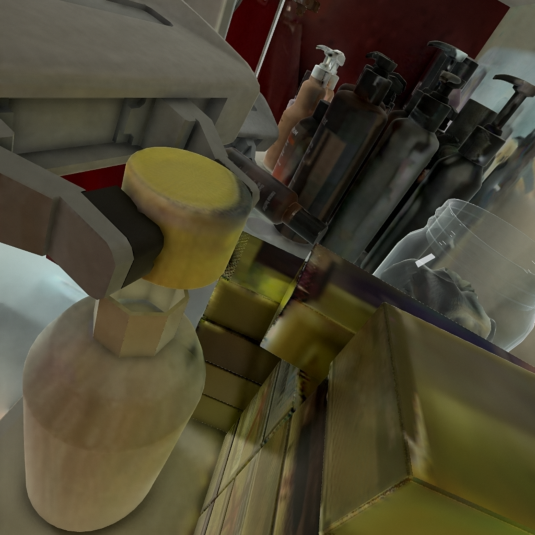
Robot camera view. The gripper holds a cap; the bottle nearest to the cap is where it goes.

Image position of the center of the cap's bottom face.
[172, 250]
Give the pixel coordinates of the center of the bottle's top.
[146, 283]
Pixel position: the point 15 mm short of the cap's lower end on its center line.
[185, 210]
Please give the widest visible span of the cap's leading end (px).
117
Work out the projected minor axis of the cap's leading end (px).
72
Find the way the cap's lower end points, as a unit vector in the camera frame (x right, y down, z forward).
[-0.40, 0.71, 0.58]
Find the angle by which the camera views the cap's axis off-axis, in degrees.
51
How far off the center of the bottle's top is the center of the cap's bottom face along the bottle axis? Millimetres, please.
14.6 mm
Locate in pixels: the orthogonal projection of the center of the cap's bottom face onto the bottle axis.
[155, 248]
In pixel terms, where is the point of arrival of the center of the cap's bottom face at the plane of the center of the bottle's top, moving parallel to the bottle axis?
[161, 283]
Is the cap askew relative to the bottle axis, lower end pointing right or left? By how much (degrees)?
0°
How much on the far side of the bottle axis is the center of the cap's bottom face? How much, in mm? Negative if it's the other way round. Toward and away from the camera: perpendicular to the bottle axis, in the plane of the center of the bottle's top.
1.5
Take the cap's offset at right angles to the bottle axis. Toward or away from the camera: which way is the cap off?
Away from the camera
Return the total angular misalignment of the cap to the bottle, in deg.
1
